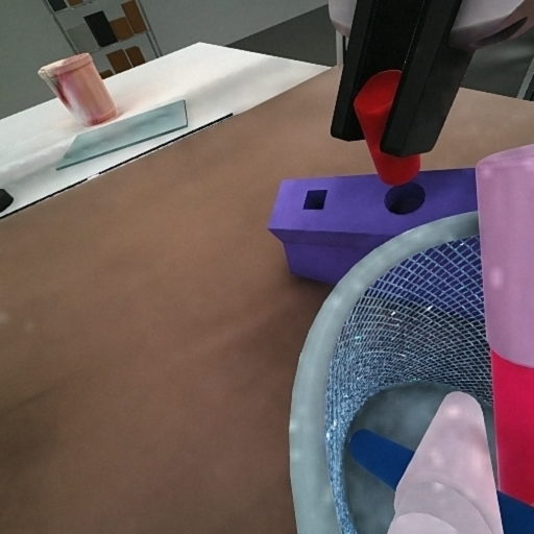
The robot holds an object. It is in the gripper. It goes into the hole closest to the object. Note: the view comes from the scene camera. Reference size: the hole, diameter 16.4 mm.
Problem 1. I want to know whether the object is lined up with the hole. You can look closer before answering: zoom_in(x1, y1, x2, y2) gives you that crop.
zoom_in(290, 10, 530, 250)
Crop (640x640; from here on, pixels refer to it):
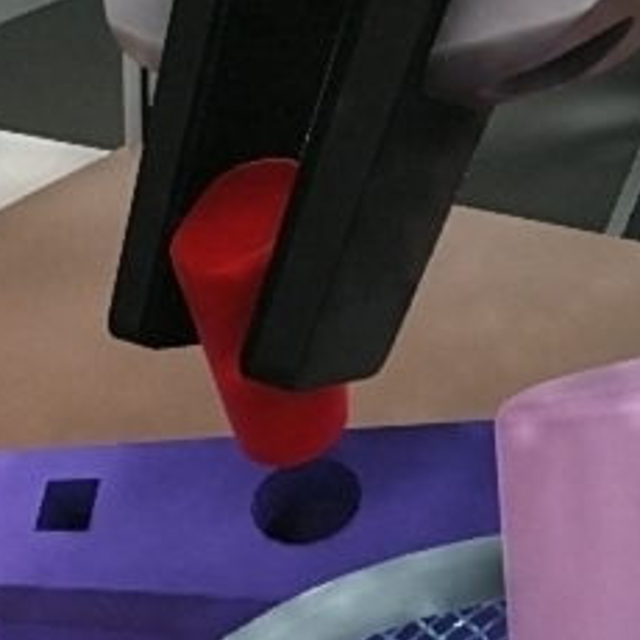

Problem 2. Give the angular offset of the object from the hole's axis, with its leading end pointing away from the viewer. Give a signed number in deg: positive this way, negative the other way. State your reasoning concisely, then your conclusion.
Leading end at (291, 426)
30 mm back along its center line: (256, 280)
If it were straight, that would be at (264, 267)
The difference has a component of 9.2 px toward the viewer
At about 6.48 px/mm, that's 9.2 / 6.48 = 1.4 mm
Its tail end leans asin(1.4 / 30) = 3° that way, so its leading end points away from the viewer
Answer: 3

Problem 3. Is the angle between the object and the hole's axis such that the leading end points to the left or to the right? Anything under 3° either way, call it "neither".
neither

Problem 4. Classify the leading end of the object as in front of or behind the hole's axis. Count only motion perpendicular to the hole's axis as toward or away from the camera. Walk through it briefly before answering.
Leading end at (291, 426), hole at (304, 500)
Gap along the axis ≈ 18.1 mm
Pushed straight in, it lands at (302, 492)
Its miss has a component of 8.5 px away from the viewer
Scale that way ≈ 5.1 px/mm
Offset = 8.5 / 5.1 = 1.7 mm
Answer: behind
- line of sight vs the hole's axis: 32°
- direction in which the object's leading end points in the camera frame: [0.52, 0.28, 0.81]
